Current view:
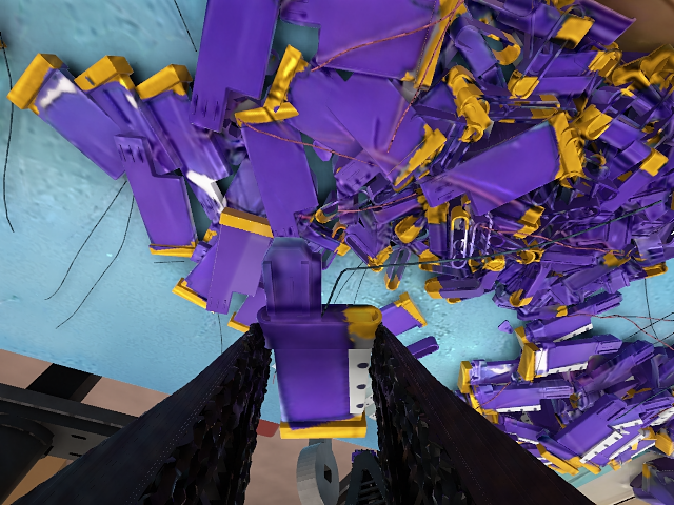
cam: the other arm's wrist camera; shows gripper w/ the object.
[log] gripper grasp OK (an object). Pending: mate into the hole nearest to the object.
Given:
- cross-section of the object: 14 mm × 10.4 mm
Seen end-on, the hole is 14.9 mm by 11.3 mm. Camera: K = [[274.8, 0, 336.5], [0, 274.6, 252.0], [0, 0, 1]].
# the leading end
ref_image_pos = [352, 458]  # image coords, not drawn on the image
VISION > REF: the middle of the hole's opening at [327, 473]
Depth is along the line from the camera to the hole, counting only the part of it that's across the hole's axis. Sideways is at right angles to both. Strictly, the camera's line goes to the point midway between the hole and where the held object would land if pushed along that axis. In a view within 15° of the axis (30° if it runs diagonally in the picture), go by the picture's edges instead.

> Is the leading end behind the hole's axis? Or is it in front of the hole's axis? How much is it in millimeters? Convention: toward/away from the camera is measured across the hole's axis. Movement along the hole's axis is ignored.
Hard to tell from this view: somewhere between 5.0 mm in front and 5.0 mm behind. A closer look or another angle would help.
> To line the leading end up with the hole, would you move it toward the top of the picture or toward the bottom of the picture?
Down
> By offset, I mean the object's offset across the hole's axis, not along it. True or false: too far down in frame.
False
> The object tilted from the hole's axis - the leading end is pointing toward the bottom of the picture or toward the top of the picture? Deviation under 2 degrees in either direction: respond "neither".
Up
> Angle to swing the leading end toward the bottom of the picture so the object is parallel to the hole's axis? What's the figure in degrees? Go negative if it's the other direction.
13.0
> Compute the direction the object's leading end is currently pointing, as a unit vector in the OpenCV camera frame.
[-0.95, 0.16, 0.26]
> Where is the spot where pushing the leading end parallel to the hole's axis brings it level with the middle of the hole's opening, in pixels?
[328, 465]
